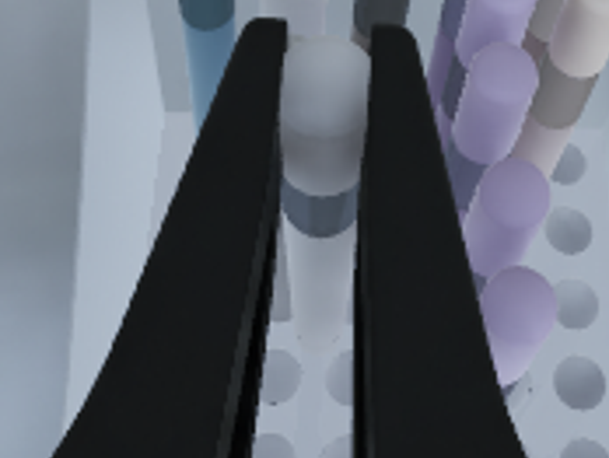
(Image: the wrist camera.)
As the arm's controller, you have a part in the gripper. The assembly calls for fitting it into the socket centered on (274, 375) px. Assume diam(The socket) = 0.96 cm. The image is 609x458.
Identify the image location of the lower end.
[318, 330]

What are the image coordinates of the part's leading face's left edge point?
[294, 329]

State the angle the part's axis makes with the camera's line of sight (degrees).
8°

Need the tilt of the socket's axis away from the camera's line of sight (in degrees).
13°

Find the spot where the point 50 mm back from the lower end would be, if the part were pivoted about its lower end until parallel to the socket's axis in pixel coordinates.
[329, 230]

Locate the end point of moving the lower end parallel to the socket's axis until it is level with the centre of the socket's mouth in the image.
[317, 343]

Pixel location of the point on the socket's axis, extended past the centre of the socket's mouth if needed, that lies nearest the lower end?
[274, 363]

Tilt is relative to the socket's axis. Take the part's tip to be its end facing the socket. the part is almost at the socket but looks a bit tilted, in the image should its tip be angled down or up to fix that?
its tip should be angled down.

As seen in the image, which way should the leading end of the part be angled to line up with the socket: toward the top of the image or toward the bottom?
bottom

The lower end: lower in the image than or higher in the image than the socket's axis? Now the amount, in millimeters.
Higher, 6 mm

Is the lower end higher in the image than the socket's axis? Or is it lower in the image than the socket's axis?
Higher

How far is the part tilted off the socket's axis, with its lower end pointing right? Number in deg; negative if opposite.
1

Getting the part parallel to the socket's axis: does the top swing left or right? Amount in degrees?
Right, 1°

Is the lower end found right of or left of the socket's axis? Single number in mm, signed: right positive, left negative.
7

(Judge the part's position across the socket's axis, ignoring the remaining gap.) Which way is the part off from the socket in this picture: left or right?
right
